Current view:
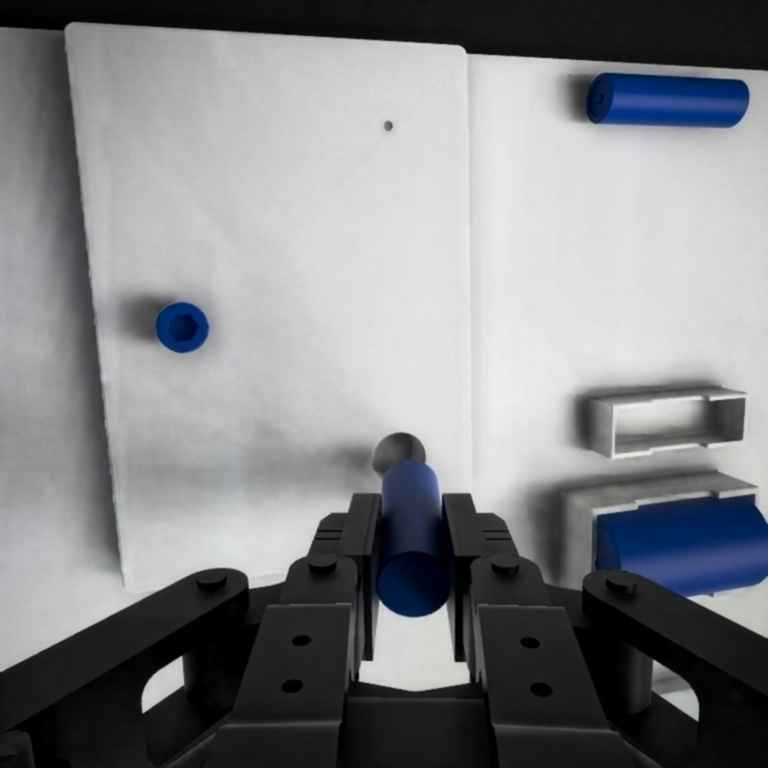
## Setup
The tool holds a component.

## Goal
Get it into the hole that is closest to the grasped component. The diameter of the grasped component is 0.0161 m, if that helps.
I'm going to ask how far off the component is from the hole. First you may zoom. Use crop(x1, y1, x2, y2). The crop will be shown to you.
crop(260, 380, 540, 660)
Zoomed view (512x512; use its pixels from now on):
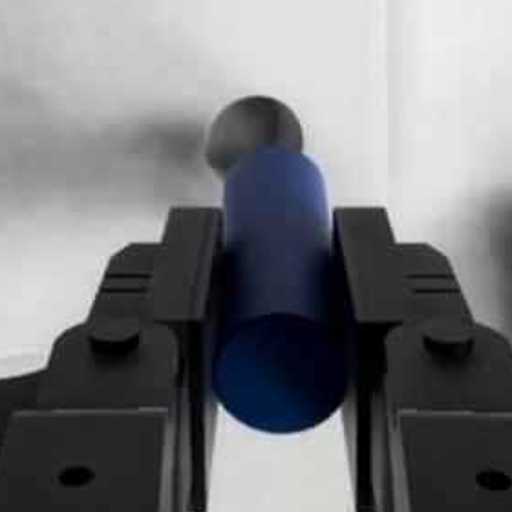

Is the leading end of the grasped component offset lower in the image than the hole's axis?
yes

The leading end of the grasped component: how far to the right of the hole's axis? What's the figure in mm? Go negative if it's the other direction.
0.0

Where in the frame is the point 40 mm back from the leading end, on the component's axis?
[279, 333]

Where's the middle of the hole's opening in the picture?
[254, 145]

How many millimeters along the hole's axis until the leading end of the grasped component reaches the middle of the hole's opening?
12.1 mm

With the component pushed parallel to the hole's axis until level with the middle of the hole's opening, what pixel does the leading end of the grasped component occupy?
[254, 170]

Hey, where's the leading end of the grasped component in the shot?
[274, 192]

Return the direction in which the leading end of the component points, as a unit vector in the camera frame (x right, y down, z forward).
[0.03, -0.28, 0.96]

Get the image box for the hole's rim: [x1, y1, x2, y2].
[205, 96, 302, 194]

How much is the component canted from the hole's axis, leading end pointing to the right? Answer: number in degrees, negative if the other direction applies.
15

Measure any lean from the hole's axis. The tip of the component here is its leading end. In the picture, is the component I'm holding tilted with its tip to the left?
No

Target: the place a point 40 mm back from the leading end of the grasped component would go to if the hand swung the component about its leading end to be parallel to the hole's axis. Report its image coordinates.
[366, 291]

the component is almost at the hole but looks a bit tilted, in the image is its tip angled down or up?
its tip is angled up.

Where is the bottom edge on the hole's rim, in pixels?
[254, 194]

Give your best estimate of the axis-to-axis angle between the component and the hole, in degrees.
17 degrees
